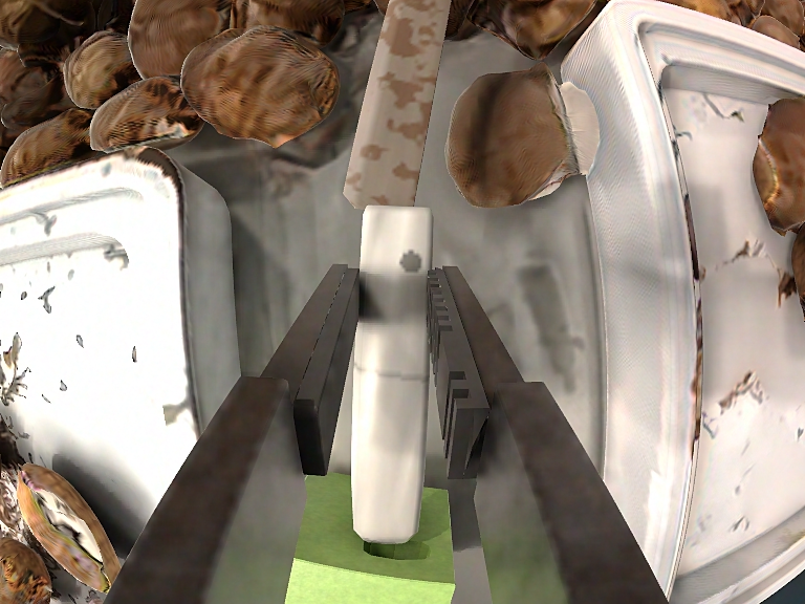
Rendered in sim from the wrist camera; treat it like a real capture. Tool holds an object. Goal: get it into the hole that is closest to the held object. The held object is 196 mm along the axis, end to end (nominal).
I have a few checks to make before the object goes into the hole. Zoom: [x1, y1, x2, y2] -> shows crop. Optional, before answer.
[280, 304, 580, 604]
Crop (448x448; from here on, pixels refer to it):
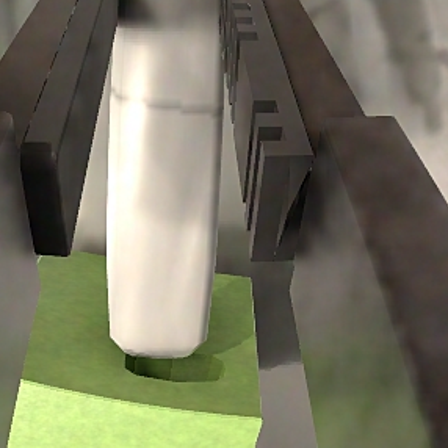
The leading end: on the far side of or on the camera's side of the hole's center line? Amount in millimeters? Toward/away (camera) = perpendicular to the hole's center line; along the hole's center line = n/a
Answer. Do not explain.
Far side, 1.9 mm
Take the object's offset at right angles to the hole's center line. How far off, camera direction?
1.9 mm too far from the camera.
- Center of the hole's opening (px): (175, 365)
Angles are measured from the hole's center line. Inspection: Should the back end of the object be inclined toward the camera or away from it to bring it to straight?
The back end should be inclined 7° away from the camera.
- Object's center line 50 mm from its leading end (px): (167, 138)
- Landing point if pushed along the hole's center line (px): (156, 357)
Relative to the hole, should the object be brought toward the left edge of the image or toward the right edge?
It should be brought toward the right edge.
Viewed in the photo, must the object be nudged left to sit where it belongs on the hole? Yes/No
No
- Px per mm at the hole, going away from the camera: 2.9
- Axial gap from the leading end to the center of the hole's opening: 1.4 mm
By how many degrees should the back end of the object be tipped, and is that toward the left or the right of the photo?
4°, toward the right.
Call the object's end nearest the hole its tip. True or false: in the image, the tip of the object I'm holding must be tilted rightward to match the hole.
False
